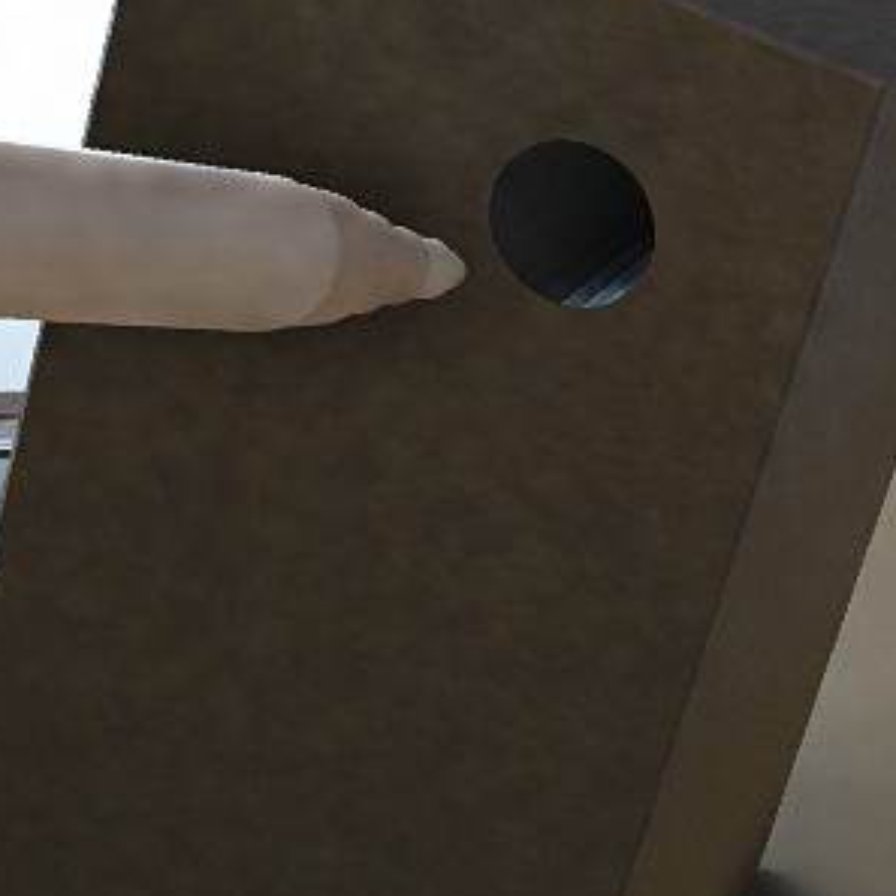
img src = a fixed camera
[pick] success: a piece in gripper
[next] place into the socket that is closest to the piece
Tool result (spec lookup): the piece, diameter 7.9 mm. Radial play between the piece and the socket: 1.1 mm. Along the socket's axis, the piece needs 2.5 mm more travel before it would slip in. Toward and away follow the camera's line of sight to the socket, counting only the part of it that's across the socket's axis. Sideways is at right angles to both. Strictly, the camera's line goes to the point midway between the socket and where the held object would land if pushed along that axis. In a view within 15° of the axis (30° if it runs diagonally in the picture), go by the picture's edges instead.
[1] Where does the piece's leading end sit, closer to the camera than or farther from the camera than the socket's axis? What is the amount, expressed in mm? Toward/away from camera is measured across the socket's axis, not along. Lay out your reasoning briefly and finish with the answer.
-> Leading end at [456, 271], socket at [571, 224]
Gap along the axis ≈ 2.5 mm
Pushed straight in, it lands at [476, 257]
Its miss has a component of 96.0 px farther from the camera
Scale that way ≈ 15.18 px/mm
Offset = 96.0 / 15.18 = 6.3 mm
So: Farther, 6.3 mm
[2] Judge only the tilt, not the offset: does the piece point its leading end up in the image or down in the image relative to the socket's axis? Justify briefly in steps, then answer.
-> Leading end at [456, 271]
30 mm back along its center line: [107, 237]
If it were straight, that would be at [160, 480]
The difference has a component of 229.6 px up in the image
At about 21.62 px/mm, that's 229.6 / 21.62 = 10.6 mm
Its rear end leans asin(10.6 / 30) = 21° that way, so its leading end points down in the image
So: Down
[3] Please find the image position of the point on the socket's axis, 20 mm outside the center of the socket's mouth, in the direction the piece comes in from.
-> [405, 346]
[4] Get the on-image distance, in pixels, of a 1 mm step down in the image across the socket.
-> 17.4
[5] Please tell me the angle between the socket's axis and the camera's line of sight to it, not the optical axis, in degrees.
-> 31 degrees
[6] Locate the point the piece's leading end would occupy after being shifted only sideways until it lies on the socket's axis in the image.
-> [553, 237]
